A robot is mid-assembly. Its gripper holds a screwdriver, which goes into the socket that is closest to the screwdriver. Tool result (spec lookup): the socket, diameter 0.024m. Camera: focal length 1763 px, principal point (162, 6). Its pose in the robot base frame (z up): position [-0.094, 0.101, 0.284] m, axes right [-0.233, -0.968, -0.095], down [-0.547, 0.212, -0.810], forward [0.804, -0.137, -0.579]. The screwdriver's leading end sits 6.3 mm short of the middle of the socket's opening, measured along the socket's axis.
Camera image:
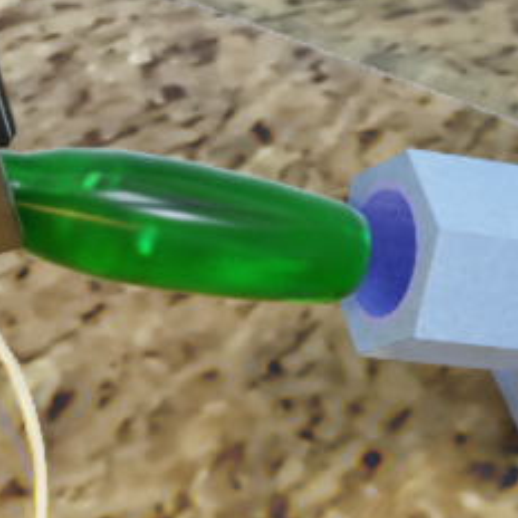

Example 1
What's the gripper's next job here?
Swing the screwdriver's tail end 3° down in the image and 5° toward the camera, pivoting on its leading end. Shift the screwdriver 1 mm up in the image and 3 mm away from the camera. Then slide it straight in.

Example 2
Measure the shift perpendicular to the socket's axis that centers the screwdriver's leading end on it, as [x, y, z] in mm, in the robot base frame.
[3.2, 0.3, -0.6]

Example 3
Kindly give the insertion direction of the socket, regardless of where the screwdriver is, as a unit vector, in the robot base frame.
[0.00, -0.90, -0.44]

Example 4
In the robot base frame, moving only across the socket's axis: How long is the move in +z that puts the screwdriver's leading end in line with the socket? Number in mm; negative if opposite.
-1
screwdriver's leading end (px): (359, 257)
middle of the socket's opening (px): (382, 252)
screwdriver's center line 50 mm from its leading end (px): (102, 212)
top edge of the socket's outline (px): (389, 187)
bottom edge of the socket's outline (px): (374, 318)
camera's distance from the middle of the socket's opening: 33.4 cm
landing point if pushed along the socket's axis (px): (389, 261)
